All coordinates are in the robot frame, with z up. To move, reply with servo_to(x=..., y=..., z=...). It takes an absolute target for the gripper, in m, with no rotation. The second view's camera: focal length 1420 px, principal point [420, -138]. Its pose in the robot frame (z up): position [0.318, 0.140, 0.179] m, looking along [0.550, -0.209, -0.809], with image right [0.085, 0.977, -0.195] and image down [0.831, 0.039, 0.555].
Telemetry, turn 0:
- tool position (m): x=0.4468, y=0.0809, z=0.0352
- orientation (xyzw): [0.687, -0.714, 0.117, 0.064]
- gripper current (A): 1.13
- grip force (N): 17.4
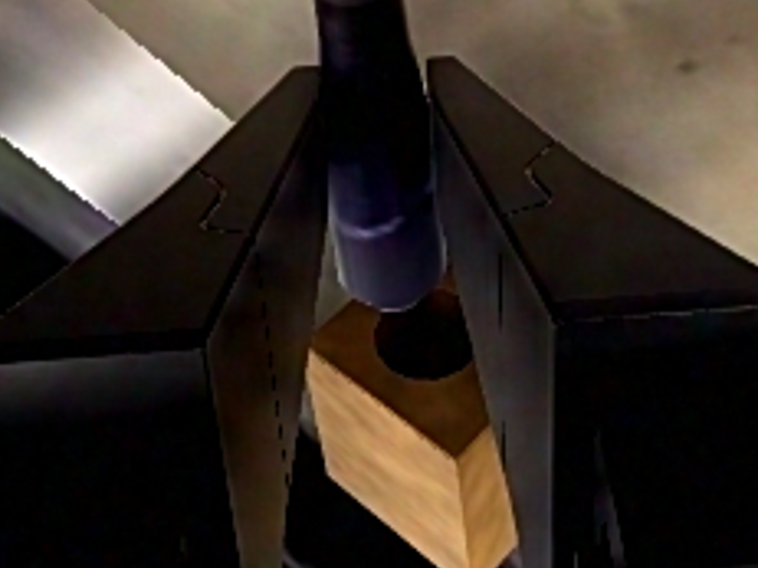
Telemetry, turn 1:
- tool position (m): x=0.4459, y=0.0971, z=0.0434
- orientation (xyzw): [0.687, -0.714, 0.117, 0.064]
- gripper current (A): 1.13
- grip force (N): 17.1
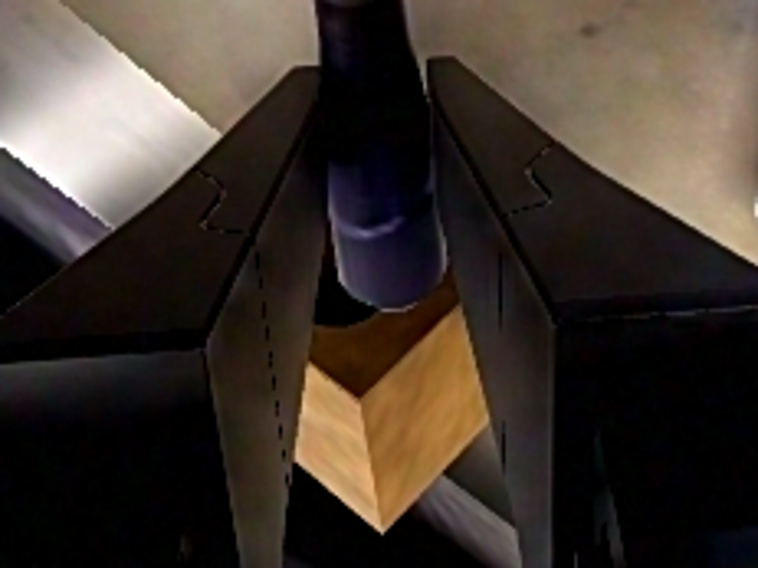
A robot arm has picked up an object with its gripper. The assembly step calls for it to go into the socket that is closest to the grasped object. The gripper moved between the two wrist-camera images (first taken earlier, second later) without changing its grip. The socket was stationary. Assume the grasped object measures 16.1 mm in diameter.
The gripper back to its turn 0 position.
servo_to(x=0.4468, y=0.0809, z=0.0352)
